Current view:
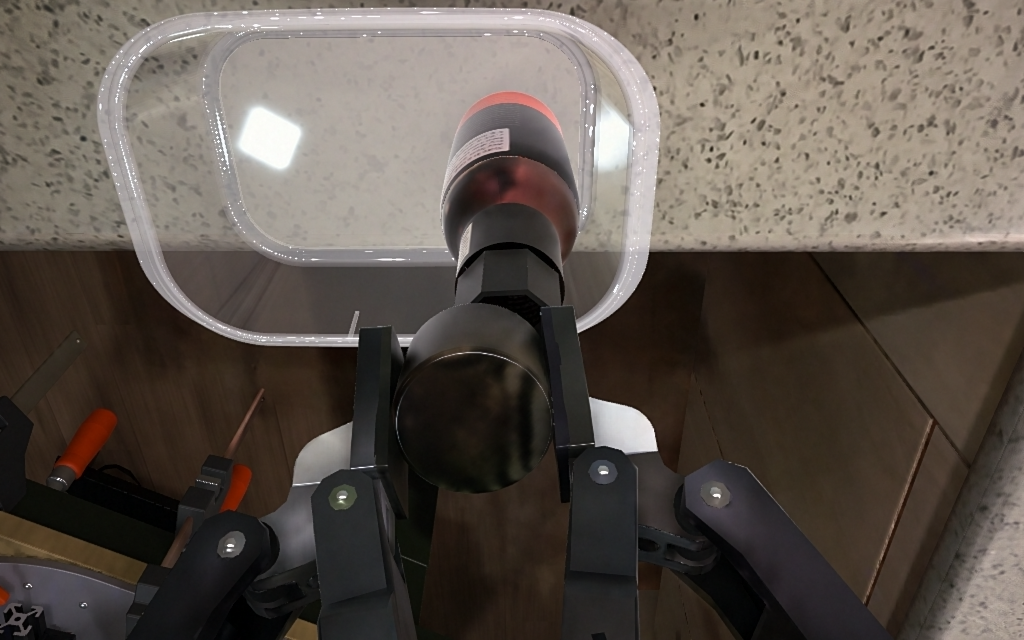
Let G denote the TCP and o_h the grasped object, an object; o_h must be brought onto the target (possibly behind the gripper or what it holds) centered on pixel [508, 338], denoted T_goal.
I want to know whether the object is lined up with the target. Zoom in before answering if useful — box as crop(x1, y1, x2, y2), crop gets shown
crop(300, 250, 590, 540)
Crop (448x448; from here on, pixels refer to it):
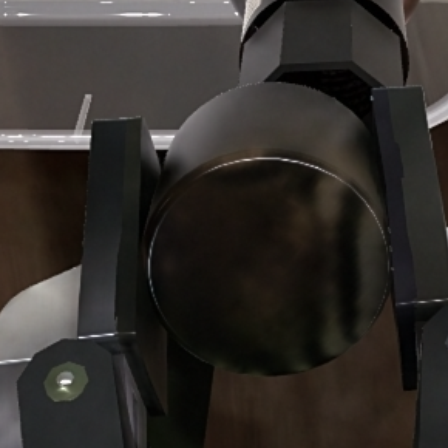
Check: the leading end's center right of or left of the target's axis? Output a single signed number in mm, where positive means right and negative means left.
-7
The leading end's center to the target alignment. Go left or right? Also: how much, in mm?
7 mm right
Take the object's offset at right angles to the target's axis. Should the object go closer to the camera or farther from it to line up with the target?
Closer
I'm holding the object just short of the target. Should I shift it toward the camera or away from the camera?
I should shift it toward the camera.
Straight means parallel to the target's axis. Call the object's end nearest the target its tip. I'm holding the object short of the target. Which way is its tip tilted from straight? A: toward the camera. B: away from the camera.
B
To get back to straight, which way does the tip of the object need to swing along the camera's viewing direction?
Toward the camera
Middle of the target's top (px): (322, 135)
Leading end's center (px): (273, 187)
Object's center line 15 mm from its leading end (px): (271, 234)
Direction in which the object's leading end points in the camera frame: [-0.02, -0.37, 0.93]
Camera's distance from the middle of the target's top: 18.2 cm
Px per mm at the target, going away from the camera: 5.3
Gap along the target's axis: 12 mm
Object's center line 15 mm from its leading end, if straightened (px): (268, 250)
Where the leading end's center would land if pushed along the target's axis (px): (277, 142)
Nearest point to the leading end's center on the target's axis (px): (320, 181)
